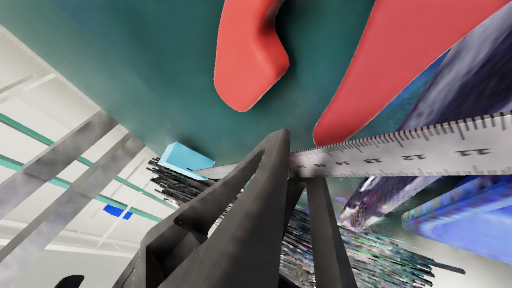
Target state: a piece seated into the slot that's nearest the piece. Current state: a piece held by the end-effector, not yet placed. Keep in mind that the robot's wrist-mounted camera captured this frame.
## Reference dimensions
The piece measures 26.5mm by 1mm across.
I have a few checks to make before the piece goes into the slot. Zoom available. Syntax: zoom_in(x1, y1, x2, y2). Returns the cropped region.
zoom_in(150, 110, 270, 230)
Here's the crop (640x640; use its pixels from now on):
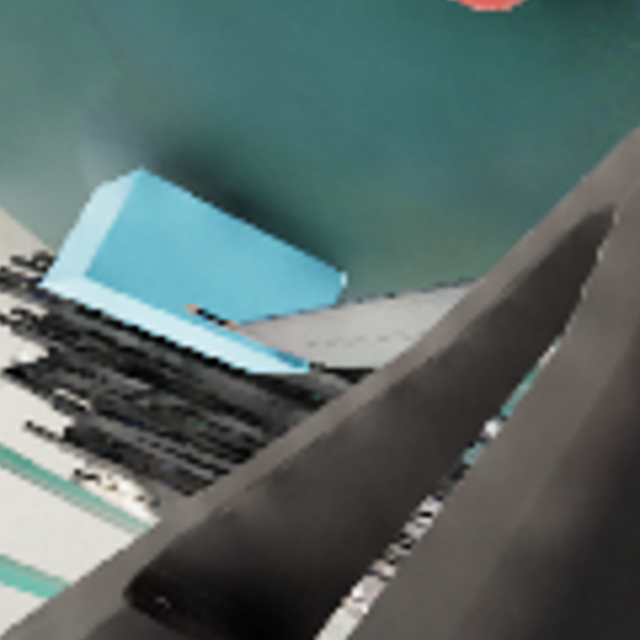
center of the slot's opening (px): (236, 328)
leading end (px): (274, 346)
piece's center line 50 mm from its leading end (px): (343, 340)
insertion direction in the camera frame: [-0.71, 0.14, 0.69]
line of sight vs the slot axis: 24 degrees
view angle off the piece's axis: 16 degrees
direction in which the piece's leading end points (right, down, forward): [-0.57, 0.18, 0.80]

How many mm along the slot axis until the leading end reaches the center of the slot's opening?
Hard to tell at this size: about 25 to 53 mm. A closer look would settle it.
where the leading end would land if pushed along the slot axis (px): (209, 347)
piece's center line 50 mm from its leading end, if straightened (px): (381, 344)

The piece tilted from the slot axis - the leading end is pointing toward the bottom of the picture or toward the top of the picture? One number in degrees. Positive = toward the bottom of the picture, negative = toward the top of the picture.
1

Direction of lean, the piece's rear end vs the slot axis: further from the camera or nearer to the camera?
nearer

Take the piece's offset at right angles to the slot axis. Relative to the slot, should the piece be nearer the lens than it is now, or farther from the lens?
Farther

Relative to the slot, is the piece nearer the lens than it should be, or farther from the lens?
Nearer
